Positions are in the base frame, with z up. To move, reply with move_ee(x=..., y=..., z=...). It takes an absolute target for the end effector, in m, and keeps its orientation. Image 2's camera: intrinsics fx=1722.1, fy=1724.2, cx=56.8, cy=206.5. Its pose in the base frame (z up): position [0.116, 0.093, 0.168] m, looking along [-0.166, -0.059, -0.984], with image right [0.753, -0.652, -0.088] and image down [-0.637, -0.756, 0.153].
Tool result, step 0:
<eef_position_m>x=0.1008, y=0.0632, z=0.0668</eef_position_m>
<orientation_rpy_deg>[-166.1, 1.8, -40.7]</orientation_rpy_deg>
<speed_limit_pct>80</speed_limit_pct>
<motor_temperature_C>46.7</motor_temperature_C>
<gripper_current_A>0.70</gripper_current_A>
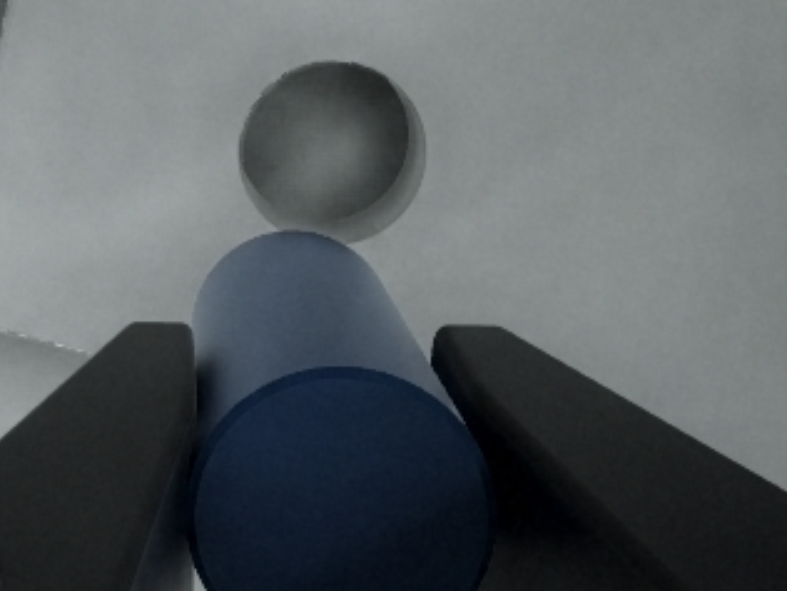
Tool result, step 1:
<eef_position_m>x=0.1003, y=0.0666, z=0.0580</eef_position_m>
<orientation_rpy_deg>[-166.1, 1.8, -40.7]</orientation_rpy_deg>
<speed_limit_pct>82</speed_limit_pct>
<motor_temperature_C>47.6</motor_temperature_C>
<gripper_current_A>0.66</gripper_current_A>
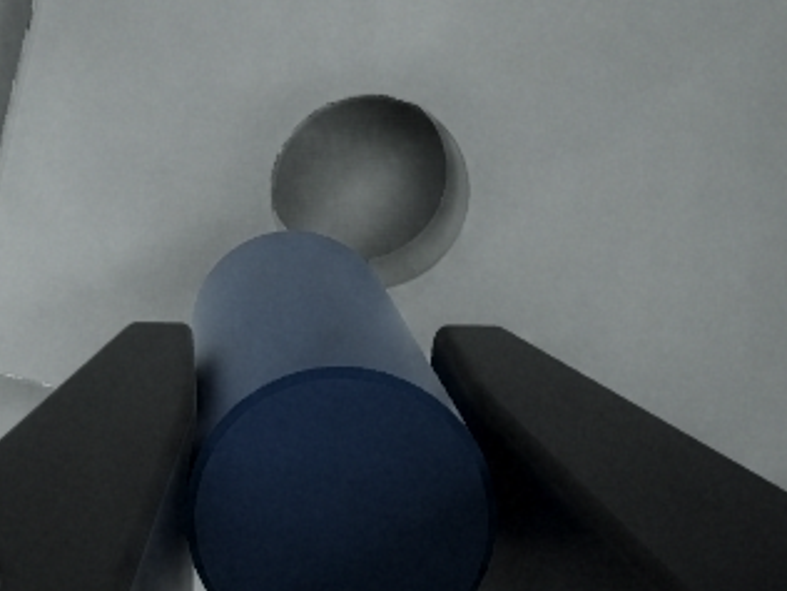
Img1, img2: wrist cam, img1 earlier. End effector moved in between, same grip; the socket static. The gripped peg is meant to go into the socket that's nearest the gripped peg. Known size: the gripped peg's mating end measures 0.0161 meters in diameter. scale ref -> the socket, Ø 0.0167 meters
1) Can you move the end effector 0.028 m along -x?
move_ee(x=0.0723, y=0.0666, z=0.0580)

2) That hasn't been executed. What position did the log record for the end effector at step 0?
x=0.1008, y=0.0632, z=0.0668
